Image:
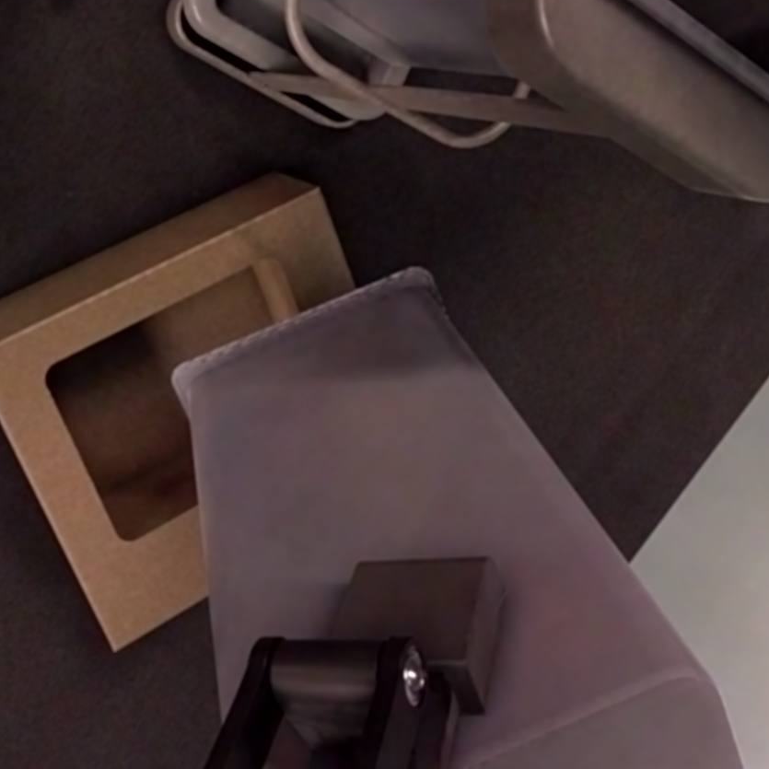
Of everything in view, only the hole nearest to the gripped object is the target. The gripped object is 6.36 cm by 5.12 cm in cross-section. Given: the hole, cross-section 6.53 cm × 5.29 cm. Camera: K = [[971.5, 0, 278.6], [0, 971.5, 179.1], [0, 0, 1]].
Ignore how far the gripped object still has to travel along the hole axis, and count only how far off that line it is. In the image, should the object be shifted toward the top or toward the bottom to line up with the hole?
Toward the bottom

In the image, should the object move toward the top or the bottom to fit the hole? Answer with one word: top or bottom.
bottom

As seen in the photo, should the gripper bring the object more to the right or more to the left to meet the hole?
It should bring it more to the left.

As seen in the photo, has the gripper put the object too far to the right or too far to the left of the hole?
It has put it too far to the right.

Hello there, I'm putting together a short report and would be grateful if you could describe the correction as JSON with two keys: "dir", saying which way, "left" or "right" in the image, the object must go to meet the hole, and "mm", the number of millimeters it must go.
{"dir": "left", "mm": 23}

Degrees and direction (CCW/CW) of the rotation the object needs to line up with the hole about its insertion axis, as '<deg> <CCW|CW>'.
2 CW

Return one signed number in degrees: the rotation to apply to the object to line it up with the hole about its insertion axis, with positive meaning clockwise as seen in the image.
2

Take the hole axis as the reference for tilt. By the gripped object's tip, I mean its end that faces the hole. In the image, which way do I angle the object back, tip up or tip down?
Tip down

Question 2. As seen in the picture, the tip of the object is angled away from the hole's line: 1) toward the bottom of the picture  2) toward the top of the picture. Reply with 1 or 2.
2

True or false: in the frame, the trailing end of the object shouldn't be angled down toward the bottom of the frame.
True

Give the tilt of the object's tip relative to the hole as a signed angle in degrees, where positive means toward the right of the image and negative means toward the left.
+14°

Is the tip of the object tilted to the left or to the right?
The tip is tilted to the right.
